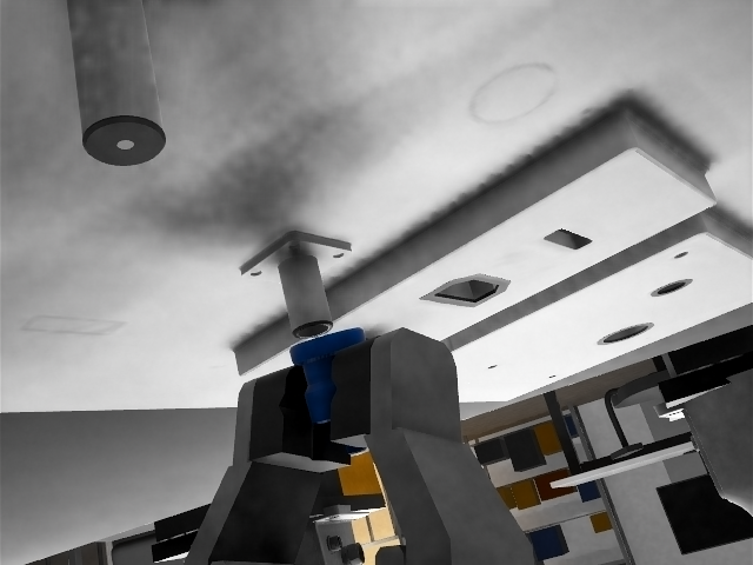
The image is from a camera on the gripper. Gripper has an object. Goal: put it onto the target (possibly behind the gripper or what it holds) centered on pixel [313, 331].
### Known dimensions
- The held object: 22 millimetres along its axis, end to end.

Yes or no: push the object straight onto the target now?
No. Tilt the object's rear end 2° left and 14° towards the camera, pivoting on its leading end. Shift the object 2.0 mm left and 6.6 mm away from the camera. Then push it straight on.
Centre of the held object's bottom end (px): (325, 337)
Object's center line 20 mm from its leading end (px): (354, 440)
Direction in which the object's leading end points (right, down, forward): [-0.28, -0.95, 0.13]
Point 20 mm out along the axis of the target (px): (336, 428)
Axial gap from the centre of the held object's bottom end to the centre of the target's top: 4.0 mm
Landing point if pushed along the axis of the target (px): (320, 318)
